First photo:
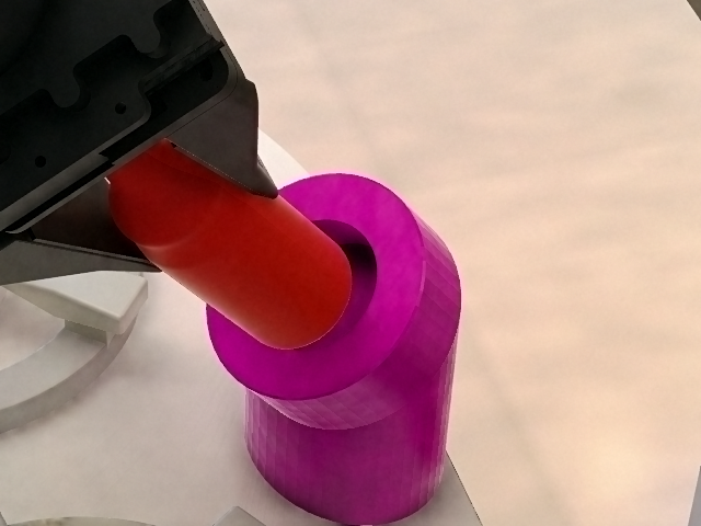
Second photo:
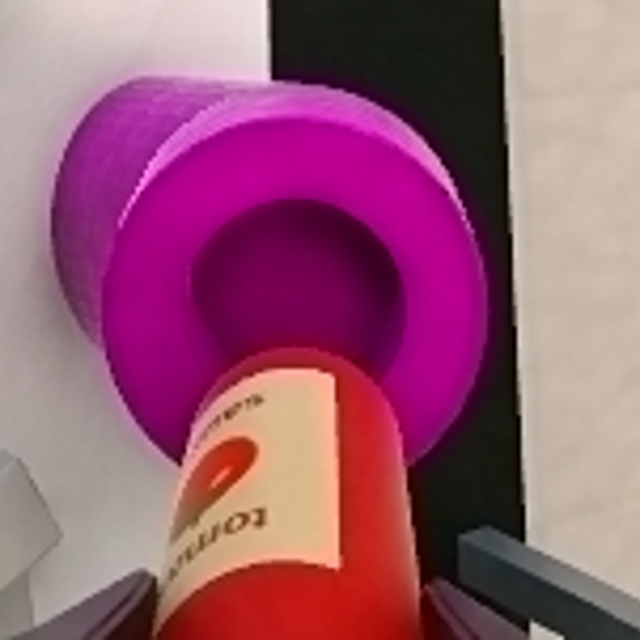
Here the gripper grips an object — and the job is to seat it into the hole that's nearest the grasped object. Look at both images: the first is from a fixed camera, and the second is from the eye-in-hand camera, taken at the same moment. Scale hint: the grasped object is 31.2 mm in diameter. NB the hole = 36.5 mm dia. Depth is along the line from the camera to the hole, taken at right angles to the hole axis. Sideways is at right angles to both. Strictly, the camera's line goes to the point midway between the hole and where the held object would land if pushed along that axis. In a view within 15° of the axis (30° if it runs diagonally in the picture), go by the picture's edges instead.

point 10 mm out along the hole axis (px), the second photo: [293, 336]
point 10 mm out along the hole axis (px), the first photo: [295, 269]
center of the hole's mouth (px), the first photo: [312, 284]
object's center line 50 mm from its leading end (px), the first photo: [201, 216]

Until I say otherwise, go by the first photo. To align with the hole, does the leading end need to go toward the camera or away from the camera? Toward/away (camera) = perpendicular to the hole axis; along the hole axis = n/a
away
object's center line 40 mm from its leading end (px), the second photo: [289, 624]

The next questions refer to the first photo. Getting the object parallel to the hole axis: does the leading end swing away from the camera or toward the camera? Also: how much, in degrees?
away, 0.1 degrees
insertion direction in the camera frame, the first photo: [0.43, 0.38, 0.82]
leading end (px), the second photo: [295, 448]
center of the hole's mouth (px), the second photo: [294, 310]
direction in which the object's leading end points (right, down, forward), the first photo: [0.44, 0.37, 0.82]
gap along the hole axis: 19.3 mm
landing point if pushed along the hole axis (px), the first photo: [332, 320]

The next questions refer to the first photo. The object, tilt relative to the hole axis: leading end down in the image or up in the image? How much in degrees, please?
up, 0.7 degrees
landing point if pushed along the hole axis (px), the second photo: [296, 388]
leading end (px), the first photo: [298, 292]

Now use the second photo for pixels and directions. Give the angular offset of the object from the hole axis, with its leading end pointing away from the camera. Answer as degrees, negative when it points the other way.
-0.1
